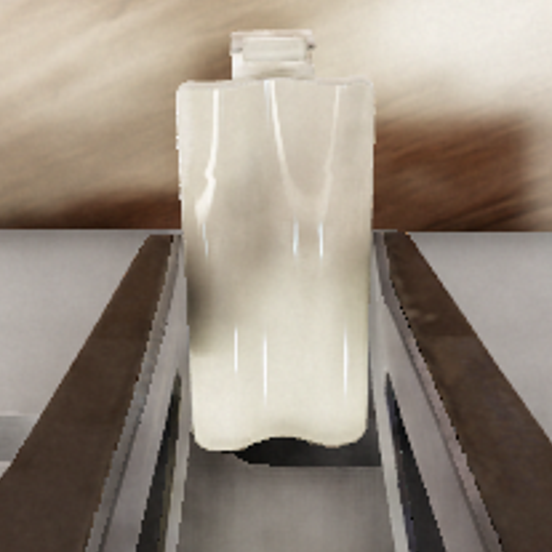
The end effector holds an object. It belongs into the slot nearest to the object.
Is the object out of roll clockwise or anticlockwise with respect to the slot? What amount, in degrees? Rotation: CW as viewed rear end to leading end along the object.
3.6° anticlockwise

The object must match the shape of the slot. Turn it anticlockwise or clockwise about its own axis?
Clockwise

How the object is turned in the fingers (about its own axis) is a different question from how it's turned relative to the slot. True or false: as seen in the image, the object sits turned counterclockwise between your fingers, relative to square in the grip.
True

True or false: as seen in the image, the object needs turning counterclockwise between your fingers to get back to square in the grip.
False

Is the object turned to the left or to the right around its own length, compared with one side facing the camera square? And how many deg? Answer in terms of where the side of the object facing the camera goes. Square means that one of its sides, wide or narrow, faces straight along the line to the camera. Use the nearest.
4.1° right

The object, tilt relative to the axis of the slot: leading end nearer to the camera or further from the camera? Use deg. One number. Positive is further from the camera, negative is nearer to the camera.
-0.9

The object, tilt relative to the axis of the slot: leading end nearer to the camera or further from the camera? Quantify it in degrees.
0.9° nearer

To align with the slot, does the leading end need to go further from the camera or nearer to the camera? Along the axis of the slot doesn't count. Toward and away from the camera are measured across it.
Further

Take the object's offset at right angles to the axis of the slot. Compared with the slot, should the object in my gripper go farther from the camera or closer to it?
It should go farther from the camera.
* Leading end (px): (280, 445)
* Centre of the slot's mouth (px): (321, 441)
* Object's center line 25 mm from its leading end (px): (278, 297)
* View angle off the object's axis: 37.1°
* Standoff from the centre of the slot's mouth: 3.3 mm
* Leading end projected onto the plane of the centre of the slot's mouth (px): (280, 462)
